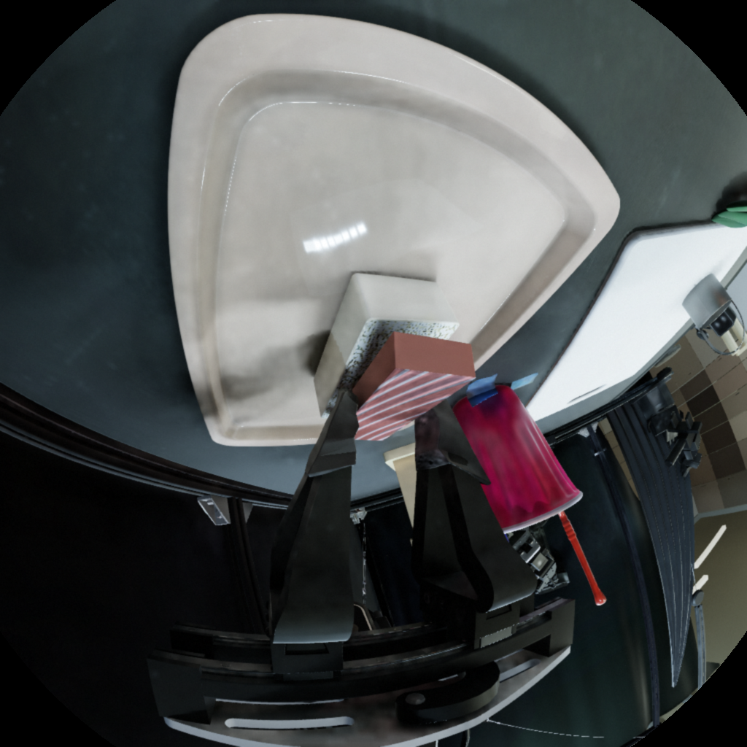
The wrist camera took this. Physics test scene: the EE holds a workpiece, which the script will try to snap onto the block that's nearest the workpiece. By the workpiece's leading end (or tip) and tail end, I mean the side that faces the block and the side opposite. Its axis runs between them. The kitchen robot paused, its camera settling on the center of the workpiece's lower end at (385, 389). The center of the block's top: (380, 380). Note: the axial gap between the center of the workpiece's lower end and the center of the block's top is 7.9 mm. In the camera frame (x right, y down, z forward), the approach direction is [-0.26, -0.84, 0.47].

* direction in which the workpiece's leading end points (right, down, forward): [-0.03, -0.91, 0.42]
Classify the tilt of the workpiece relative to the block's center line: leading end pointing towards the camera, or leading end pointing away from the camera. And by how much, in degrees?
2 degrees towards
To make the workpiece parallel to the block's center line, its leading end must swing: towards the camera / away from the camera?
away
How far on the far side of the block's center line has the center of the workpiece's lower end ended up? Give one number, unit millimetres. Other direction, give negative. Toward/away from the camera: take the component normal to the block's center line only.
-7.7
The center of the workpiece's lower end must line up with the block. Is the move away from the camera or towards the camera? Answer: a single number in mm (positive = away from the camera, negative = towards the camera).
7.7
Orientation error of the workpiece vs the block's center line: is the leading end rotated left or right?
right
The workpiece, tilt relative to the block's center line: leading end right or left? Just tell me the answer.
right
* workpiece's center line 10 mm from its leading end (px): (386, 415)
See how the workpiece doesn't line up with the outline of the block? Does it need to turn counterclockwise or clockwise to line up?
clockwise
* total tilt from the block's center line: 14 degrees
